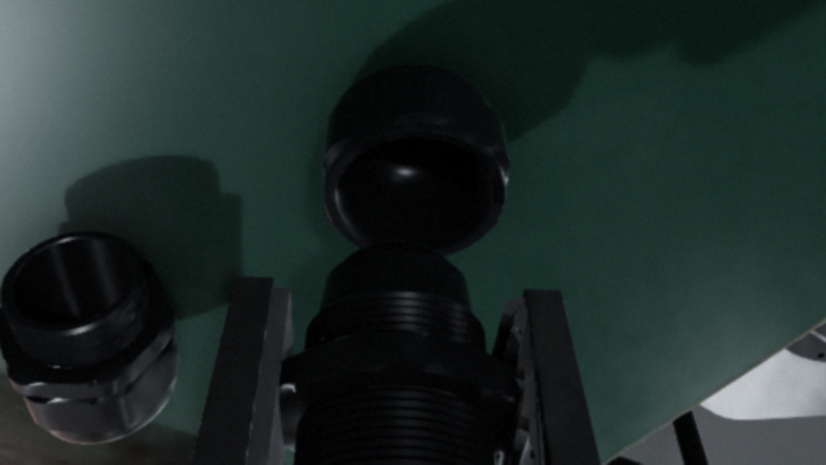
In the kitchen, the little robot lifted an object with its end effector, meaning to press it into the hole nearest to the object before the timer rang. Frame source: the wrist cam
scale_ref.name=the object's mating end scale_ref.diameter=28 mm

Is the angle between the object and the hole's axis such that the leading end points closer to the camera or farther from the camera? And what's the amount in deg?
Closer, 7 deg
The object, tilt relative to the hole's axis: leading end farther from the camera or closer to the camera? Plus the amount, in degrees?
Closer, 7 deg
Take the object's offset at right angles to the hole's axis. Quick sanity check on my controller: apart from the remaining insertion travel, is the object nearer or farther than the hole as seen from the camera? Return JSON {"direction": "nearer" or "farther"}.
{"direction": "farther"}
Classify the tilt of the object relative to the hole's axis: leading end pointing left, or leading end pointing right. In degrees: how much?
Right, 1 deg
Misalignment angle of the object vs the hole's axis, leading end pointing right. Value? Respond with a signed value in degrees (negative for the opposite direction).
+1
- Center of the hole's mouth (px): (415, 200)
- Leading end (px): (396, 271)
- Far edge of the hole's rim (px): (415, 254)
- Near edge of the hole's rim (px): (414, 139)
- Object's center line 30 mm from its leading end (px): (394, 419)
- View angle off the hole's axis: 44 deg
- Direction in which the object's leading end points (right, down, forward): [0.00, -0.75, 0.66]
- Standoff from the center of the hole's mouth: 0.0179 m
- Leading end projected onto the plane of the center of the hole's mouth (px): (395, 205)
